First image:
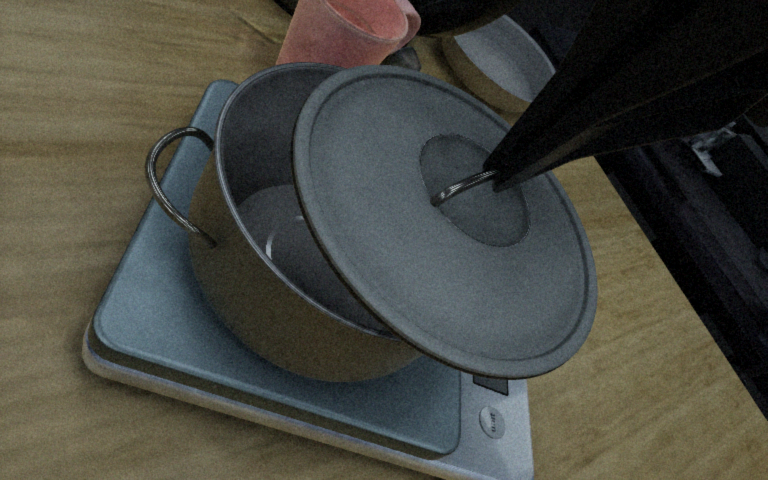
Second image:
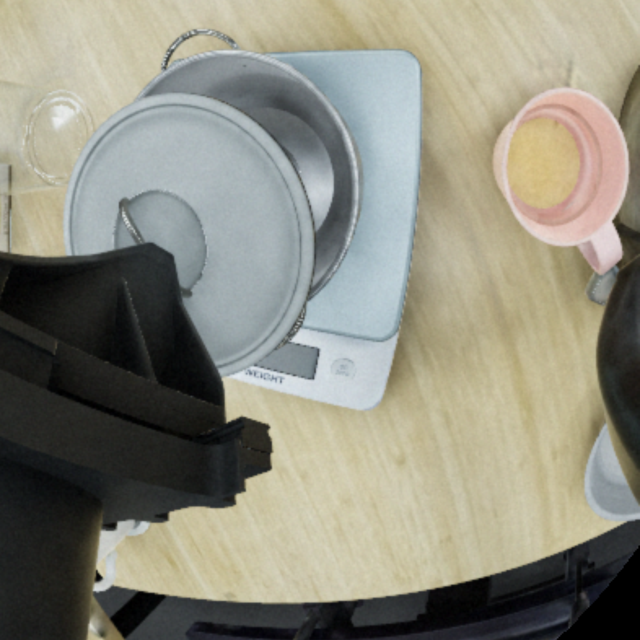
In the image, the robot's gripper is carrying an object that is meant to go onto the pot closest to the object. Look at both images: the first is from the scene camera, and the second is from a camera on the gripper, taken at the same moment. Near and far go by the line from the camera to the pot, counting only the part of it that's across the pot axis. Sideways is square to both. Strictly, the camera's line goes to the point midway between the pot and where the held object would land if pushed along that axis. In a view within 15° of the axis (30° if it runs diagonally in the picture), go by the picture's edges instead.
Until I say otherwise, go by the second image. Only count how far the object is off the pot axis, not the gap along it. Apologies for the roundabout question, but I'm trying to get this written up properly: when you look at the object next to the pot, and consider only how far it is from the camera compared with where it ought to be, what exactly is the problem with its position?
It's too far from the camera
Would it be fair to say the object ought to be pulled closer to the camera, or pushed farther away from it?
pulled
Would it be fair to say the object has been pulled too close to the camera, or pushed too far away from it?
pushed
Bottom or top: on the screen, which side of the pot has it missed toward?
bottom
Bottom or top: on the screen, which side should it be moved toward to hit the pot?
top
